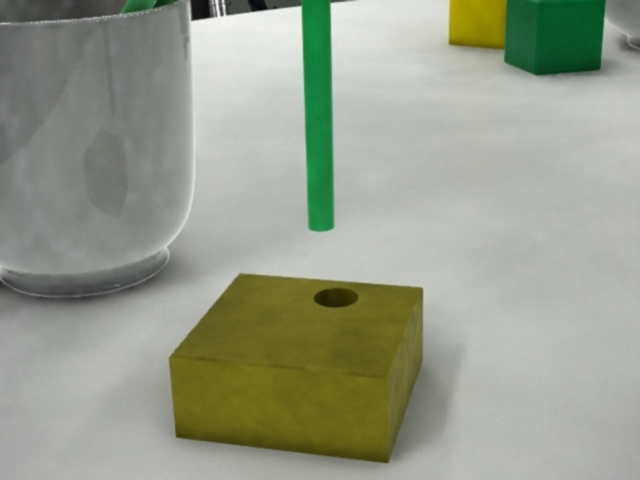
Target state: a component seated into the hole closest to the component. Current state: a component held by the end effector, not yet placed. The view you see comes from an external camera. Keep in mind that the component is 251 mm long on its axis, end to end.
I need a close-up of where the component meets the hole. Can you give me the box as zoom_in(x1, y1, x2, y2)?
zoom_in(250, 80, 490, 320)
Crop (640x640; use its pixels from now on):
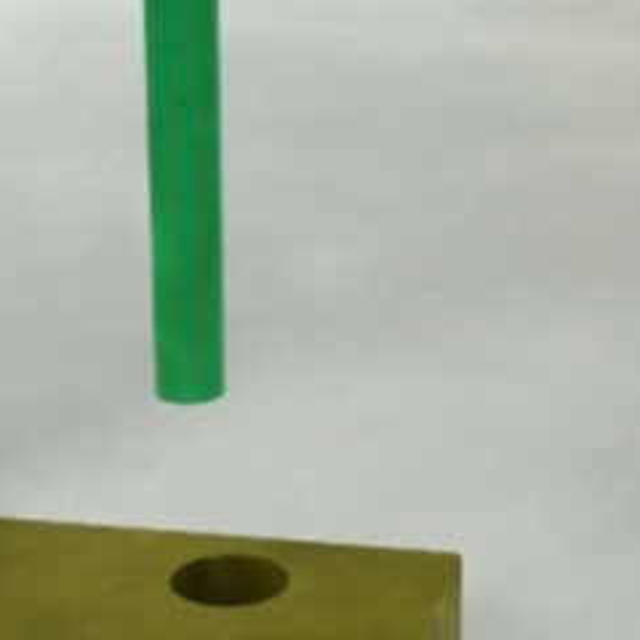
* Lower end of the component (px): x=190, y=390
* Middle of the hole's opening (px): x=229, y=580
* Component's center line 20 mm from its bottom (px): x=185, y=206
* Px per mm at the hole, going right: 9.4
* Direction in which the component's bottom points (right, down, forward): [0.03, 0.93, 0.37]
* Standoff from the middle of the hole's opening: 20.4 mm
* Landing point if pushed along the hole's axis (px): x=195, y=569
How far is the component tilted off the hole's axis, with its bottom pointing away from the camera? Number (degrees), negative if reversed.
+1
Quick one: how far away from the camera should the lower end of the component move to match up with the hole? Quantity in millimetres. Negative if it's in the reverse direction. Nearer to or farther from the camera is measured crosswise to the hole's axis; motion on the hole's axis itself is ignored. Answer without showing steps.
-3.1
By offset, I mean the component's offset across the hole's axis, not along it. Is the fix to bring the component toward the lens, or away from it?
Toward the lens, 3.1 mm.
